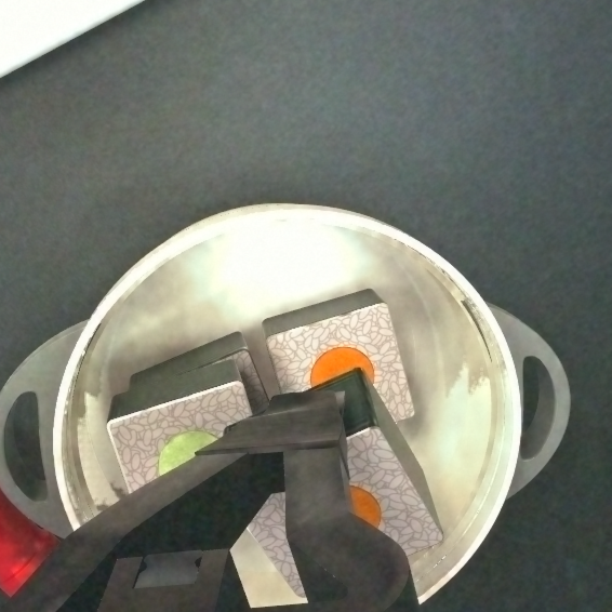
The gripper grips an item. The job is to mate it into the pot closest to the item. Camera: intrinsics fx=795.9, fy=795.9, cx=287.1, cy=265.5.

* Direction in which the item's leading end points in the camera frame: [-0.06, -0.46, 0.89]
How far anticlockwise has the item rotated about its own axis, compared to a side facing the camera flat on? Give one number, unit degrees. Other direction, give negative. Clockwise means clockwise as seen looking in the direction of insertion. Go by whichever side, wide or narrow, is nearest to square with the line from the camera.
+19
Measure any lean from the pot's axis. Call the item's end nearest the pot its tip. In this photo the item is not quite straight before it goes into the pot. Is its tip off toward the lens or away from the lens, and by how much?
Toward the lens, 14°
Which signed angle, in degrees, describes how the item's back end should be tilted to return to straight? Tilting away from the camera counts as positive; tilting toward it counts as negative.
-14°
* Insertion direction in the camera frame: [-0.11, -0.21, 0.97]
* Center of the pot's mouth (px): [295, 443]
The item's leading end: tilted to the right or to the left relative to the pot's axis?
Right
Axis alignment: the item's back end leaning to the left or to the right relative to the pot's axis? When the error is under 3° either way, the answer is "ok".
Left
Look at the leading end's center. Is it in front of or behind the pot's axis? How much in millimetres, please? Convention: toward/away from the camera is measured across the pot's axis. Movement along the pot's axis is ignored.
In front, 1 mm
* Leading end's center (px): [324, 450]
